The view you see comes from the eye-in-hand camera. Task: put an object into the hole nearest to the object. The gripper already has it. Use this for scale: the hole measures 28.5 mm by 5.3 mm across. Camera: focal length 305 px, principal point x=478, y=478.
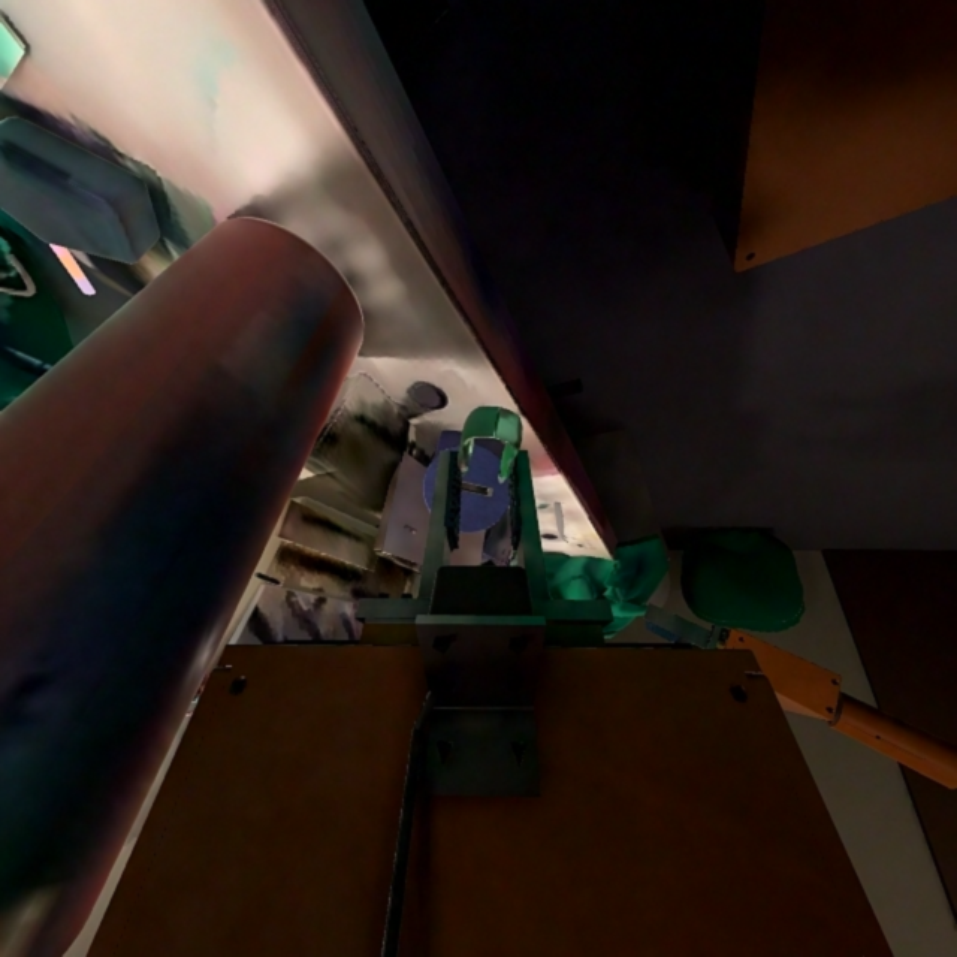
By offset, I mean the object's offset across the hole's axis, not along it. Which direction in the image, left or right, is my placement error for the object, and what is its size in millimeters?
Right, 6.1 mm
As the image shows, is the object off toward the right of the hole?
Yes
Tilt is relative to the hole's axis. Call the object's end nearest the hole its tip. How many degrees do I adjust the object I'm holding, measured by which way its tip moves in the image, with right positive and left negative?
-6°
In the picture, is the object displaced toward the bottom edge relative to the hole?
No
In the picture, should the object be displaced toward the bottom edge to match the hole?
Yes
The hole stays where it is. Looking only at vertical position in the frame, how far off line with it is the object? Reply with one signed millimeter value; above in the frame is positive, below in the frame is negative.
+1.8 mm
